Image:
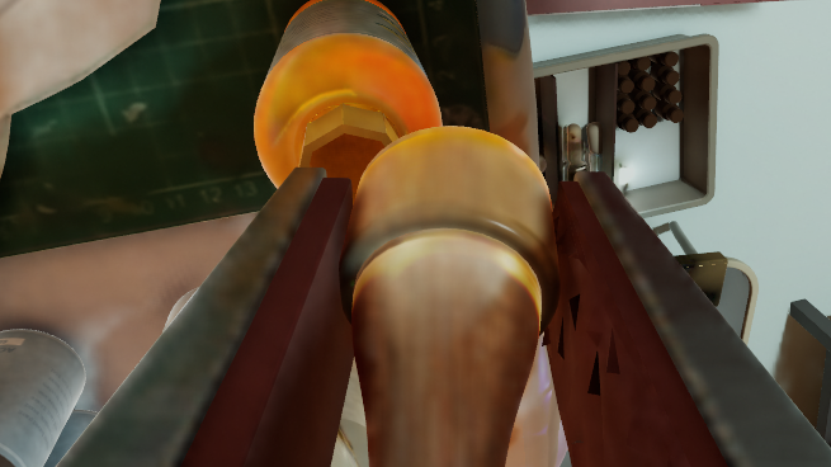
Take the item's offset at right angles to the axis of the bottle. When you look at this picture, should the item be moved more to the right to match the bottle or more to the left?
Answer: left
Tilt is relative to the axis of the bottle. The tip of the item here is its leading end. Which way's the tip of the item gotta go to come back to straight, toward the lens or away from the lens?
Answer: Away
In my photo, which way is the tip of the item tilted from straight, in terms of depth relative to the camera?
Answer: Toward the camera
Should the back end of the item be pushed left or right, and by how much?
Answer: Right, 13°
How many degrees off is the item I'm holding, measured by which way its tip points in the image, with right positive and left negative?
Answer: 13°
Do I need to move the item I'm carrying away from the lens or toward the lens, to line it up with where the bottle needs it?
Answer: I need to move it away from the lens.
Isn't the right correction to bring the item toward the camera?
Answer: No
